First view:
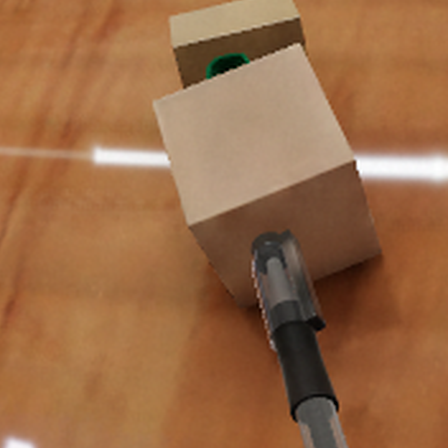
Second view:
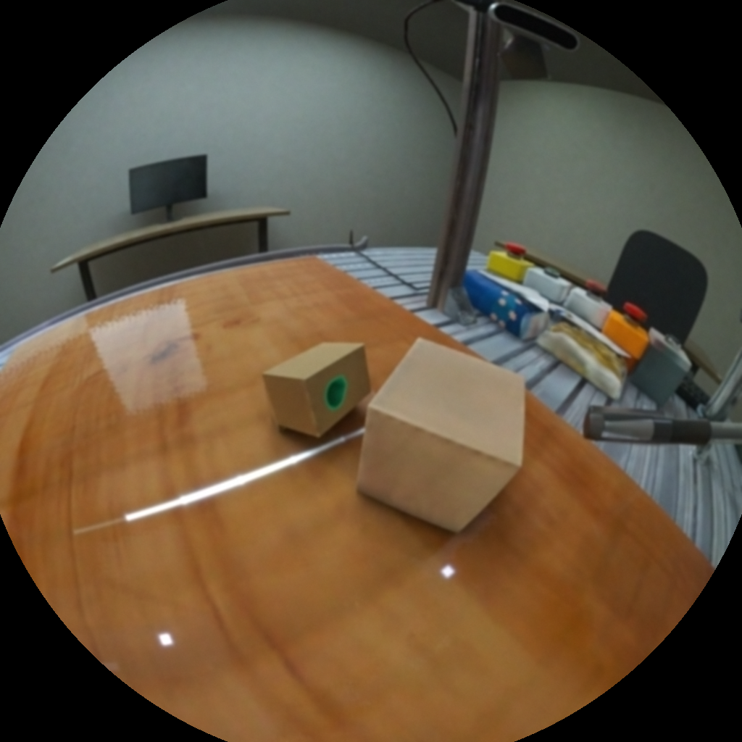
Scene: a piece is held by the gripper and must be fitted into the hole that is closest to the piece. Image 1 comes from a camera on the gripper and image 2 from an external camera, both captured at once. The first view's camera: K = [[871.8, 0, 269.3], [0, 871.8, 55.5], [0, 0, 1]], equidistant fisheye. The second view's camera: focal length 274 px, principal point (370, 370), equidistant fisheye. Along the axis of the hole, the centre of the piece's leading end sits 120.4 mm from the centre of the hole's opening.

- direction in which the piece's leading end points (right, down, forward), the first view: [-0.16, -0.41, 0.90]
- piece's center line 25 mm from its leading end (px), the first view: (287, 298)
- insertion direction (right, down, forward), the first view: [-0.14, -0.41, 0.90]
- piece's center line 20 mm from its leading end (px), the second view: (627, 425)
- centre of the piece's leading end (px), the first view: (272, 244)
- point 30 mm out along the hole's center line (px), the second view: (386, 399)
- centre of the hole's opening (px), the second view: (336, 392)
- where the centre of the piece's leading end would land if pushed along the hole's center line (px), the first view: (229, 71)
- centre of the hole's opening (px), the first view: (229, 70)
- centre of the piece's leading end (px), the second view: (585, 422)
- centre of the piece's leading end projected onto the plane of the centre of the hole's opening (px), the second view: (336, 392)
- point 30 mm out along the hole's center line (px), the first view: (237, 104)
